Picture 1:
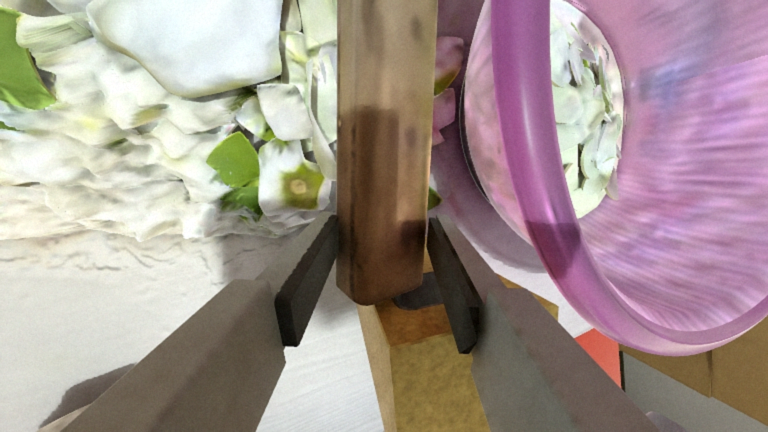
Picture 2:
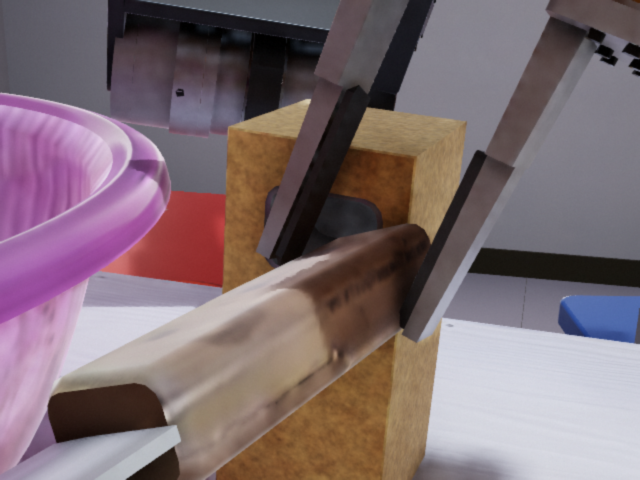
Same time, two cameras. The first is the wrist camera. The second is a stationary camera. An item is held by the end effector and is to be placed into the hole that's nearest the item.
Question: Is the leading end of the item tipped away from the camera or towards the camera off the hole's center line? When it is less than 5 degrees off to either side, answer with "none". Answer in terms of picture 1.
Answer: none

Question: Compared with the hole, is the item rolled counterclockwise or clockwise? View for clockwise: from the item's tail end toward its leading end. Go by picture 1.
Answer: counterclockwise

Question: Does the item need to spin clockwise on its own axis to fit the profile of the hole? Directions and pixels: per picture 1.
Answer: yes

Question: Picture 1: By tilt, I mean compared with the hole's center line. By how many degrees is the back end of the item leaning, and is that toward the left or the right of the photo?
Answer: 7°, toward the right.

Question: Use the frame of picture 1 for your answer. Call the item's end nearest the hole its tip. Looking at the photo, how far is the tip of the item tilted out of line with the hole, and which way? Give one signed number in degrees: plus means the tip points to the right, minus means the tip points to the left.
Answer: -7°

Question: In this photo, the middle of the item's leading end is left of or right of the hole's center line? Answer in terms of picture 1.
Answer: left
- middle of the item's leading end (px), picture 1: [379, 285]
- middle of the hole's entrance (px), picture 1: [431, 286]
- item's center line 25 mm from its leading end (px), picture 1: [381, 224]
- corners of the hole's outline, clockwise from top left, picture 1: [385, 281], [452, 268], [486, 292], [402, 310]
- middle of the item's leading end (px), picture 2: [385, 269]
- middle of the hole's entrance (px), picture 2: [320, 236]
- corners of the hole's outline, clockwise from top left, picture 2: [271, 186], [379, 205], [371, 287], [266, 264]
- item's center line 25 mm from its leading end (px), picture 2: [343, 295]
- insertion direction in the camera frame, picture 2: [0.38, -0.28, 0.88]
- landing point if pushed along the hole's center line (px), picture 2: [387, 267]
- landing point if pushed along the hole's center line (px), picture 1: [379, 290]
